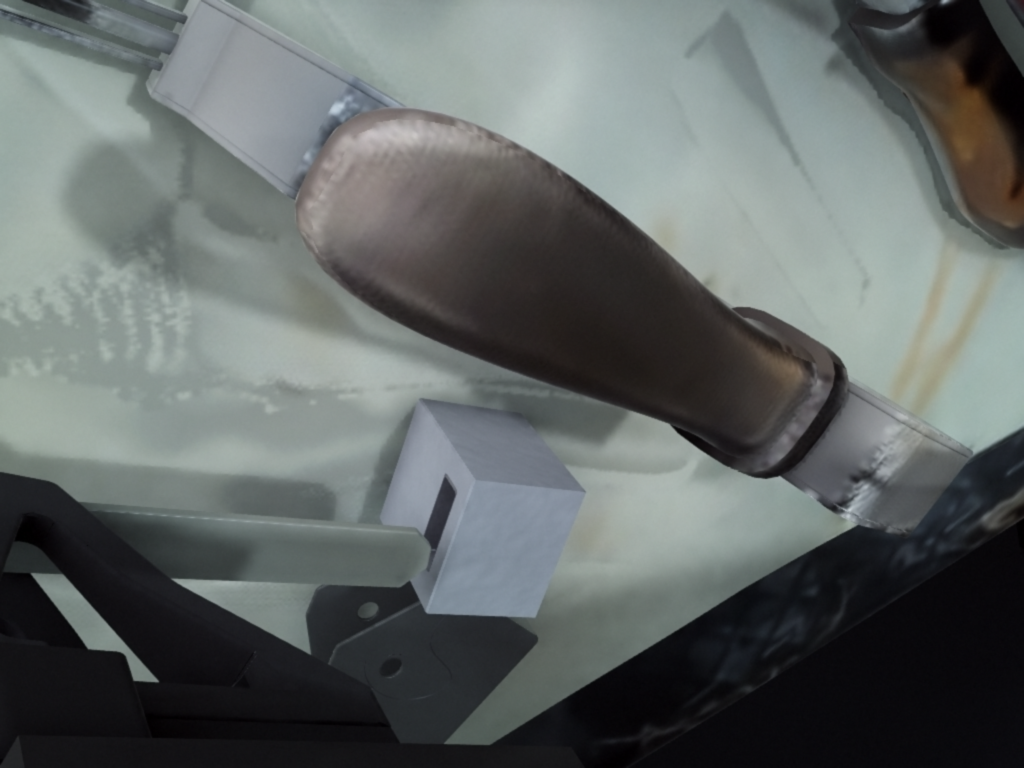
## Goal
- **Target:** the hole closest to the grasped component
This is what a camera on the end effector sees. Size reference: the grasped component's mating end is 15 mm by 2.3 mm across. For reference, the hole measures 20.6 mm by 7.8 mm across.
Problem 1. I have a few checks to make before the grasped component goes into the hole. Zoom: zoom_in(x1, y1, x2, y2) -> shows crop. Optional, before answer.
zoom_in(150, 370, 490, 710)
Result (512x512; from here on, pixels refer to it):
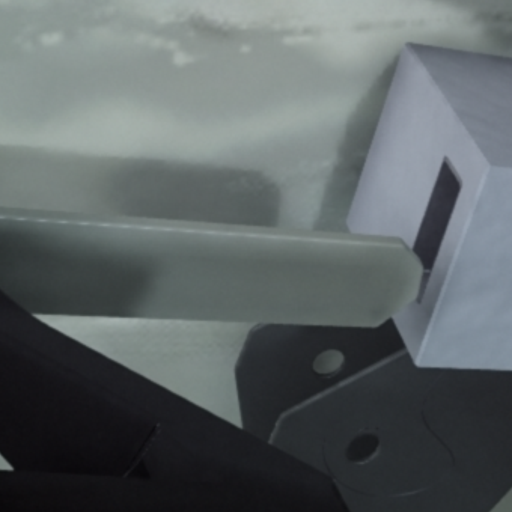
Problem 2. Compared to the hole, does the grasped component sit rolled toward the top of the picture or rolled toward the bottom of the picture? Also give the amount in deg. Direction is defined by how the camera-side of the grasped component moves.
down, 4 degrees
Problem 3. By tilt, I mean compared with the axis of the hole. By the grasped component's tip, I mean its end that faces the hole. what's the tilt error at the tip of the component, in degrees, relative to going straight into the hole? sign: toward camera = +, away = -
-2°
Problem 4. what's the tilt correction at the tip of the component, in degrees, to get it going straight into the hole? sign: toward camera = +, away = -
+2°
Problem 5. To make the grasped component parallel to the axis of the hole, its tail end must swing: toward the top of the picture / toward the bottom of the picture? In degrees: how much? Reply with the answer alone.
0 degrees
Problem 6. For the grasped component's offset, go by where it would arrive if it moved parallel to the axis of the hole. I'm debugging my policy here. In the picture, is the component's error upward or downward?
Downward
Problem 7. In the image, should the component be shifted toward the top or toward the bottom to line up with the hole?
Toward the top
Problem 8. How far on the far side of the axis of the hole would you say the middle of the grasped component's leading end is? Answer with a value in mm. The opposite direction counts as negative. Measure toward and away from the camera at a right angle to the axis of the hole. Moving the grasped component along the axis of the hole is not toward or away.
-9.7
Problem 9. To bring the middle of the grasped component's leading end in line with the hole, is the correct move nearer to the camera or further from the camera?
further
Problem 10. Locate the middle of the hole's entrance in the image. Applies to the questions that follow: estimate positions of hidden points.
(432, 229)
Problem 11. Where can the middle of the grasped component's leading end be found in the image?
(419, 283)
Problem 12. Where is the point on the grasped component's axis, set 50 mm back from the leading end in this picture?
(70, 260)
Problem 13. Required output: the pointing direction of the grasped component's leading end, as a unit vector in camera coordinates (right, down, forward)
[0.85, 0.14, 0.50]
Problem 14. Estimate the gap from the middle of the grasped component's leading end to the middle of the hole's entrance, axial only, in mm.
5.7 mm
